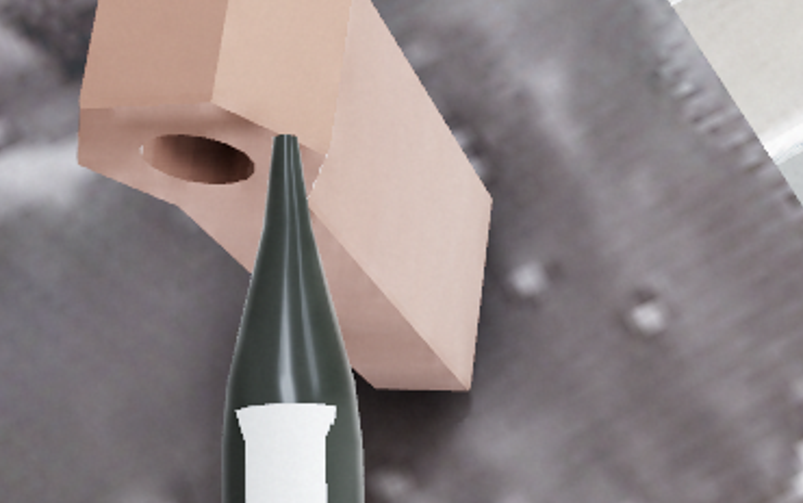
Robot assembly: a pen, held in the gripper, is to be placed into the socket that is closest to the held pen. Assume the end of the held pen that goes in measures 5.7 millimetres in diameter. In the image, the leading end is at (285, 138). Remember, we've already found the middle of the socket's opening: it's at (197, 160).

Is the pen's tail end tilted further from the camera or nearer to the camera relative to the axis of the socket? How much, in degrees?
Further, 5 degrees
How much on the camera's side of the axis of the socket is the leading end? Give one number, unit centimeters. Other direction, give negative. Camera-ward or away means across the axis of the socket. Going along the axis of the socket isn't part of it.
0.9
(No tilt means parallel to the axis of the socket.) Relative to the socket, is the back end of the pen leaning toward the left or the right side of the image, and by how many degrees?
Toward the right side, 10 degrees
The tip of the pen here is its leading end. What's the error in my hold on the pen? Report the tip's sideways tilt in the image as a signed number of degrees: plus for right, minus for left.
-10°
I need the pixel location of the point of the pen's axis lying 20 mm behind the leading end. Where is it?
(291, 448)
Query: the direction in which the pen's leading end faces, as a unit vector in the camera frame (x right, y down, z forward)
[-0.02, -0.98, 0.18]
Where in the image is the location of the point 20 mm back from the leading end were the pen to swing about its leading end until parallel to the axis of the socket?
(239, 439)
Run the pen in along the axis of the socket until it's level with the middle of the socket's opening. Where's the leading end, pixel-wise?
(288, 118)
